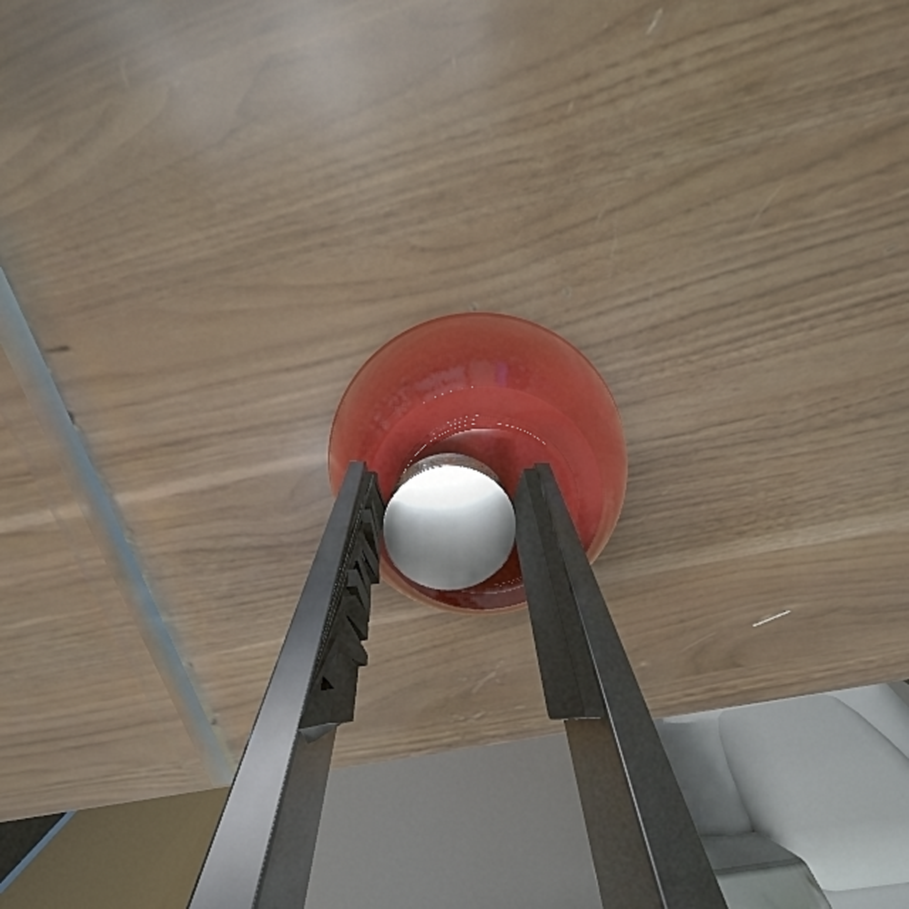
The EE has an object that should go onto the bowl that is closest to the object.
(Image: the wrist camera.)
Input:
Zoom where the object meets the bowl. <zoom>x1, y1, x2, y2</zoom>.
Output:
<zoom>180, 290, 630, 740</zoom>
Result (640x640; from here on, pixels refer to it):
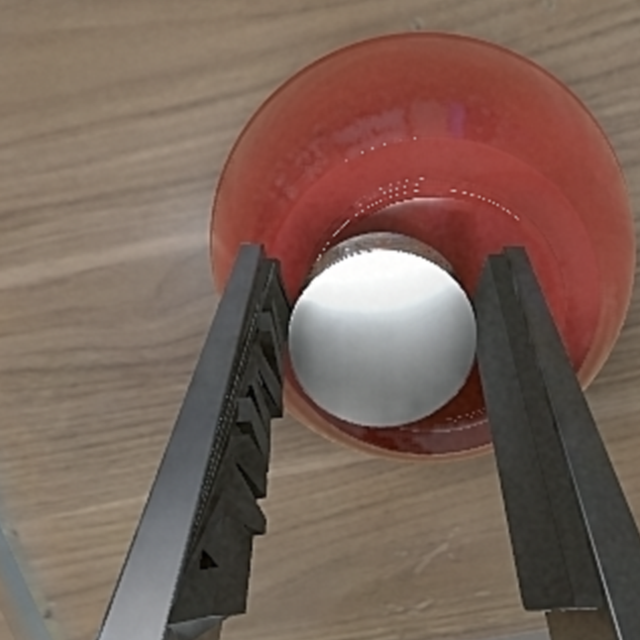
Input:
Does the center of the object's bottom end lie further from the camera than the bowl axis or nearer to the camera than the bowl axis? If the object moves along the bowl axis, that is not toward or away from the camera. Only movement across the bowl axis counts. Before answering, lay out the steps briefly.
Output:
Leading end at [381, 316], bowl at [431, 312]
Gap along the axis ≈ 11.4 mm
Pushed straight on, it lands at [383, 298]
Its miss has a component of 17.5 px nearer to the camera
Scale that way ≈ 3.76 px/mm
Offset = 17.5 / 3.76 = 4.7 mm
Answer: nearer
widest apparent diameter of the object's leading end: 172 px
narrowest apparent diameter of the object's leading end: 160 px
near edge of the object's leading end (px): [374, 232]
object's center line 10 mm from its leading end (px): [383, 336]
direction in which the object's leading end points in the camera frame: [-0.05, -0.20, 0.98]
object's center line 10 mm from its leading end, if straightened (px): [380, 336]
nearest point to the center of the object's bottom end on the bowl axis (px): [435, 332]
